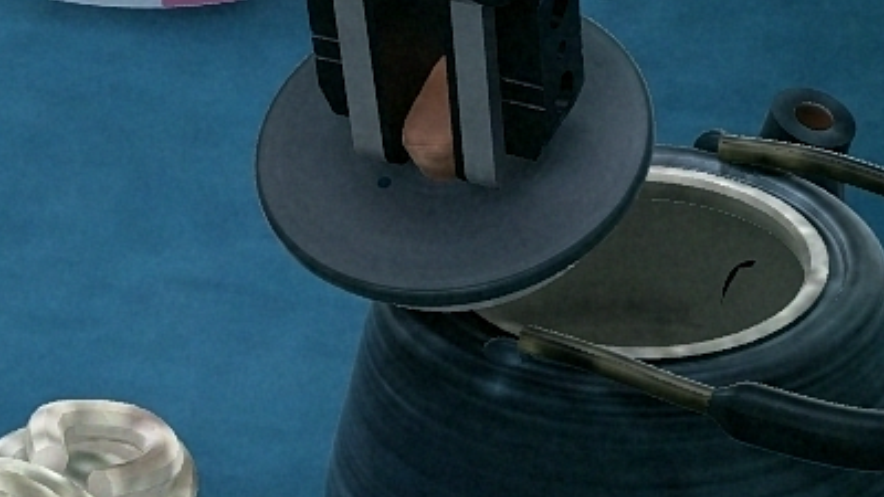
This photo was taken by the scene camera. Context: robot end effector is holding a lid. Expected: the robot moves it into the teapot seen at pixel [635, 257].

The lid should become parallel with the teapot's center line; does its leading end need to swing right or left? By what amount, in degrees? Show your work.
Leading end at (464, 192)
20 mm back along its center line: (444, 106)
If it were straight, that would be at (465, 77)
The difference has a component of 20.2 px left
At about 6.61 px/mm, that's 20.2 / 6.61 = 3.1 mm
Its rear end leans asin(3.1 / 20) = 9° that way, so its leading end points right
So: left, 9°
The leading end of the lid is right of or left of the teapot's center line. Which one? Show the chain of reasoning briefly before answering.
Leading end at (464, 192), teapot at (635, 257)
Gap along the axis ≈ 13.5 mm
Pushed straight in, it lands at (464, 268)
Its miss has a component of 171.6 px left
Scale that way ≈ 6.47 px/mm
Offset = 171.6 / 6.47 = 26.5 mm
So: left
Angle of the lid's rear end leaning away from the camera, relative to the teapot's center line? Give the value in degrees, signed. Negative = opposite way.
-20
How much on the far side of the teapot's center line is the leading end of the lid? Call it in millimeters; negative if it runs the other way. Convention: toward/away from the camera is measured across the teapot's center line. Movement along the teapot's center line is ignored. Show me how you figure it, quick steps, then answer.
Leading end at (464, 192), teapot at (635, 257)
Gap along the axis ≈ 13.5 mm
Pushed straight in, it lands at (464, 268)
Its miss has a component of 13.0 px toward the camera
Scale that way ≈ 3.26 px/mm
Offset = 13.0 / 3.26 = 4.0 mm
So: -4.0
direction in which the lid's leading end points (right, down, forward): [0.18, 0.61, 0.77]
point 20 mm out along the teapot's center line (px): (638, 145)
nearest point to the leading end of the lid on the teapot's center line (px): (637, 181)
